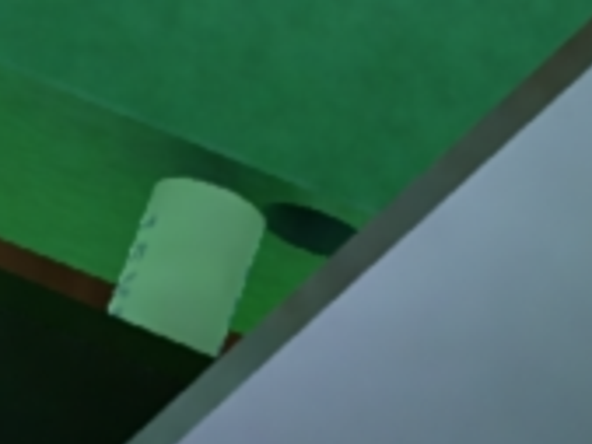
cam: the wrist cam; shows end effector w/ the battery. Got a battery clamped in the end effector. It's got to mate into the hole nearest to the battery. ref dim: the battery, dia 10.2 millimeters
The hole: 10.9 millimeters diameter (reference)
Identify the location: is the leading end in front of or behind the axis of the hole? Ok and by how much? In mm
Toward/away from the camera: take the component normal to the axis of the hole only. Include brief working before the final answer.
Leading end at [211, 201], hole at [314, 231]
Gap along the axis ≈ 2.7 mm
Pushed straight in, it lands at [221, 174]
Its miss has a component of 21.2 px toward the viewer
Scale that way ≈ 3.98 px/mm
Offset = 21.2 / 3.98 = 5.3 mm
Answer: In front, 5.3 mm
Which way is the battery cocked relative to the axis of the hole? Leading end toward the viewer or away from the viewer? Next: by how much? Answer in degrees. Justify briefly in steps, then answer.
If it were straight, the battery would be seen about 70° from end-on
It's seen about 69° from end-on
Its back end leans 70 - 69 = 1° toward the viewer, so its leading end points away from the viewer
Answer: Away, 1 degree
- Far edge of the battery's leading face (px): [206, 220]
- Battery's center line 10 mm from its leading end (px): [174, 302]
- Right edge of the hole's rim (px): [371, 253]
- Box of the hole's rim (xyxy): [257, 202, 371, 260]
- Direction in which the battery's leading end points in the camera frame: [0.33, -0.89, 0.31]
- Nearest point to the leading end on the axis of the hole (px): [304, 257]
